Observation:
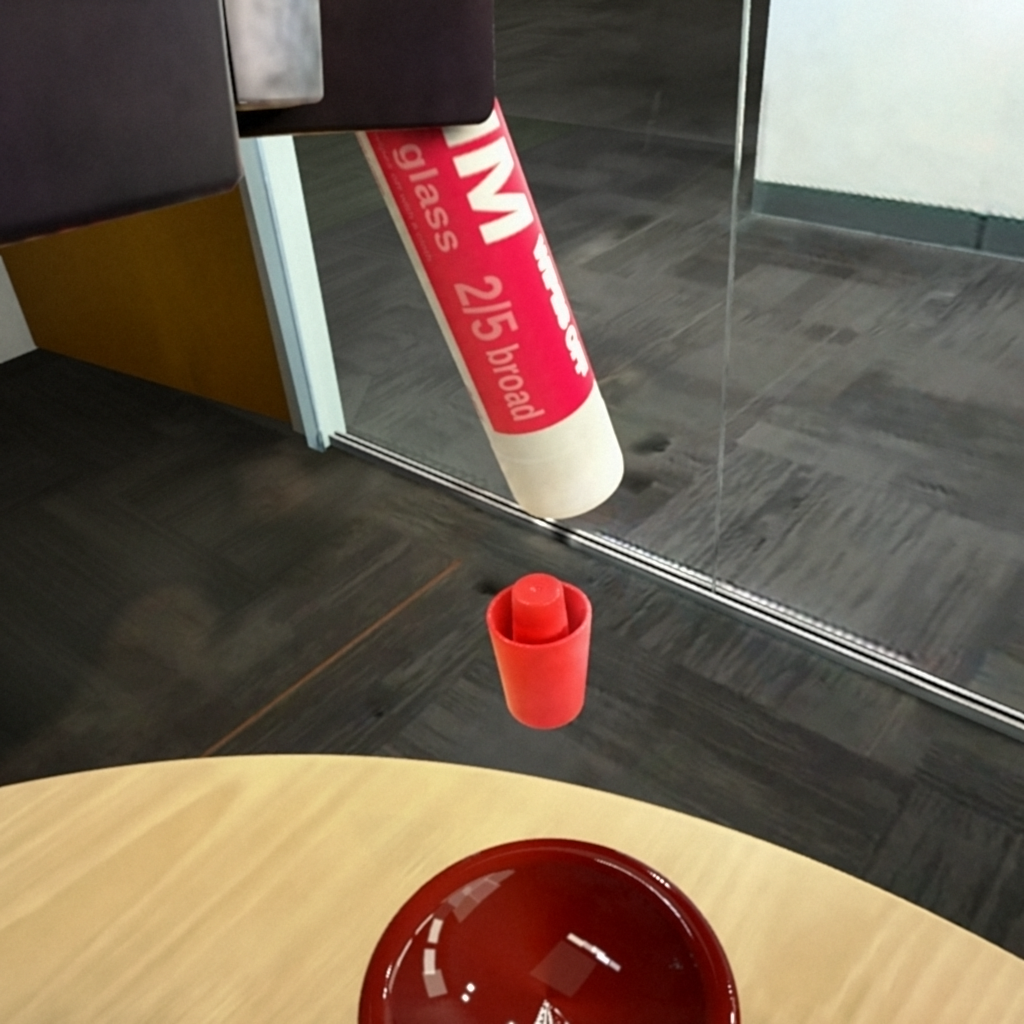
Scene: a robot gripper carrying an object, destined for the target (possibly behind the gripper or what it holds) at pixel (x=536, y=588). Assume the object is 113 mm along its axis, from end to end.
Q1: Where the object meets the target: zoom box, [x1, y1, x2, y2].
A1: [220, 270, 720, 770]
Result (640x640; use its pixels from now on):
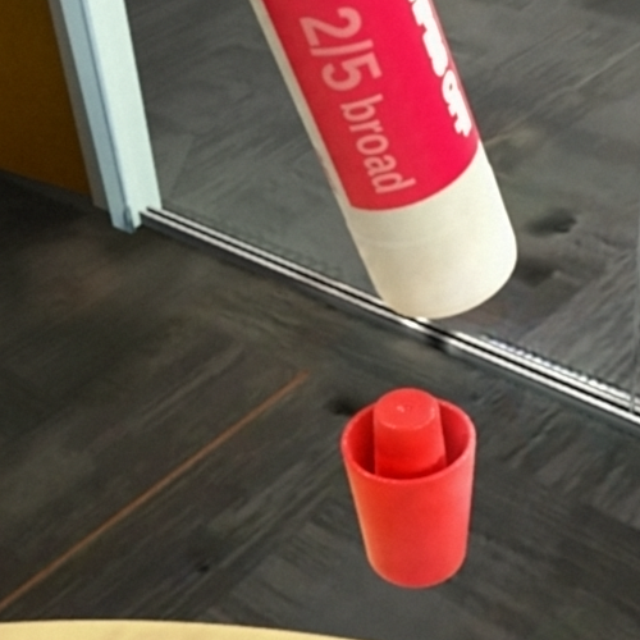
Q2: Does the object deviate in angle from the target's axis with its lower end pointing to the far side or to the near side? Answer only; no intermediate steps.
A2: far side
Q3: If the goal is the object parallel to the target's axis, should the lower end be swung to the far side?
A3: no
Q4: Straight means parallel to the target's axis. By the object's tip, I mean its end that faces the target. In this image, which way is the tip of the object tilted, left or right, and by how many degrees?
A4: Right, 15 degrees
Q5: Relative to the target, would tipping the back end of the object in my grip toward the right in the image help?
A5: Yes
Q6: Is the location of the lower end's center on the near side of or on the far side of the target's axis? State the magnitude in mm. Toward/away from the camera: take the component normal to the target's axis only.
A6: near side, 4.9 mm
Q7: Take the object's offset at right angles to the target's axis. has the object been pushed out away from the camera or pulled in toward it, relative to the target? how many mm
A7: pulled in toward the camera, 4.9 mm
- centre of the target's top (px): [405, 407]
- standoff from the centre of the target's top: 25.5 mm
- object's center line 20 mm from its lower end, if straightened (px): [441, 123]
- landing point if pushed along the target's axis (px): [454, 427]
